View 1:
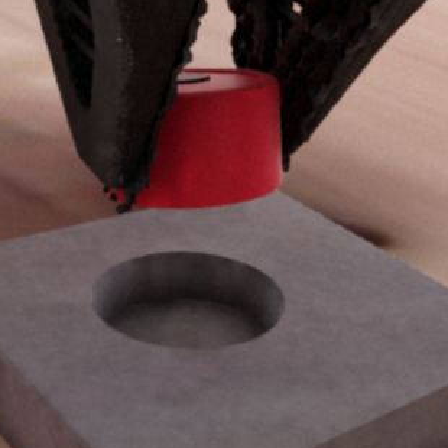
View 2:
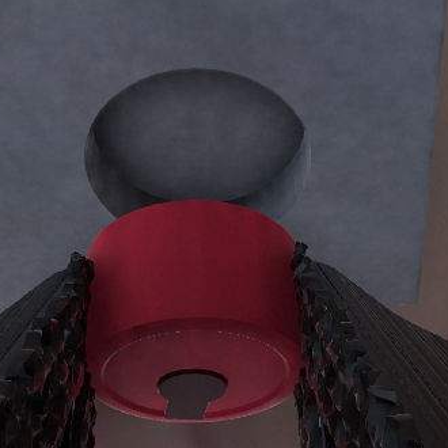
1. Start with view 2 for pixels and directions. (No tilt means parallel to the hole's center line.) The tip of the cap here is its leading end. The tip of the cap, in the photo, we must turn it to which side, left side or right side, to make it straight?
right

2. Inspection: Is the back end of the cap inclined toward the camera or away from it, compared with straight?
The back end is inclined 10° away from the camera.

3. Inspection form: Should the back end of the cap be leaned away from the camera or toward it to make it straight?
The back end should be leaned 10° toward the camera.

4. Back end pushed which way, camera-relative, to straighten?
Toward the camera.
